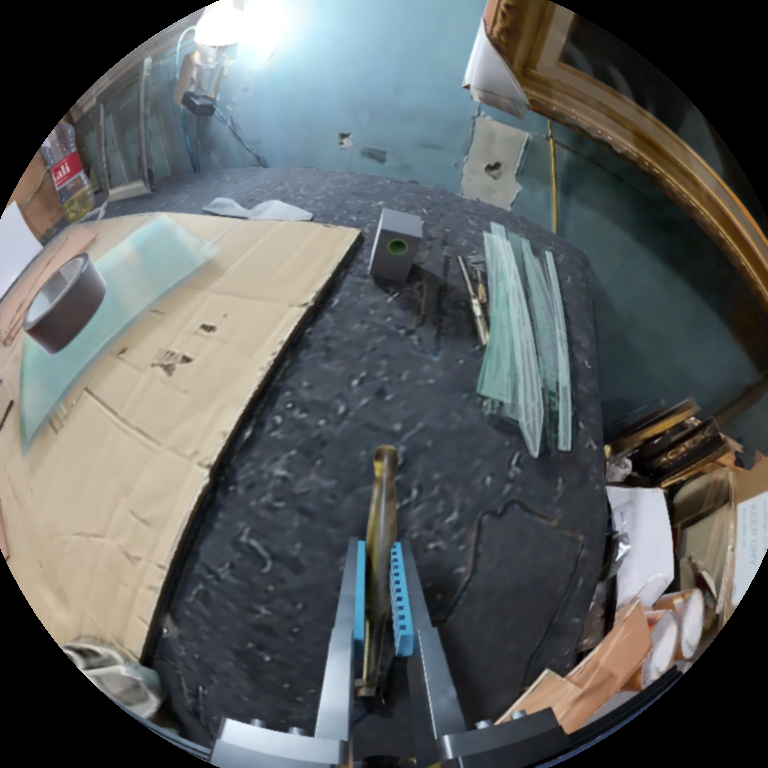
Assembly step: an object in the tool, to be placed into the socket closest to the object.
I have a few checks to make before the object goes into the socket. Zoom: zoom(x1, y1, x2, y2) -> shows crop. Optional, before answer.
zoom(190, 180, 590, 580)
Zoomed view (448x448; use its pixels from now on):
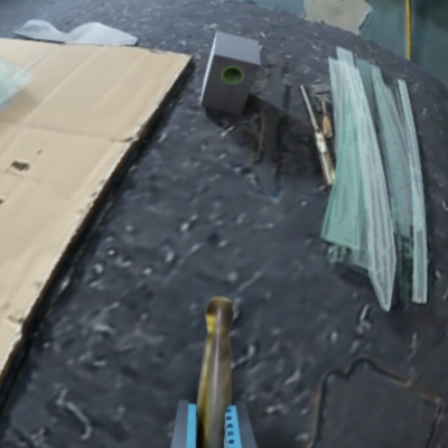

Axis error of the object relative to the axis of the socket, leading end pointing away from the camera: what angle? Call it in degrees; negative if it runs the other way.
-12

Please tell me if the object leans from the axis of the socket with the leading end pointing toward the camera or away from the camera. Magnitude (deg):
toward, 12°
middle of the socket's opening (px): (232,75)
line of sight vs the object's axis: 84°
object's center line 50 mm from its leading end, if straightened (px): (213,429)
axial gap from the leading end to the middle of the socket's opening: 146 mm

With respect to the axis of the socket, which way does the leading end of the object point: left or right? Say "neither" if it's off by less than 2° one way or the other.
neither
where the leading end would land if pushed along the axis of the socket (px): (231,74)
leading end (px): (220,296)

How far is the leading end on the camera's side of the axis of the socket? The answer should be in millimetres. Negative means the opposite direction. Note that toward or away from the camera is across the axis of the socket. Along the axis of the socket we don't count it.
1
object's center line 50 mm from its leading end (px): (211,424)
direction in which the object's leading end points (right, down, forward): [0.07, -0.95, 0.30]
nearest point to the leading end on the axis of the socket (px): (222,297)
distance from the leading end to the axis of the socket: 1 mm
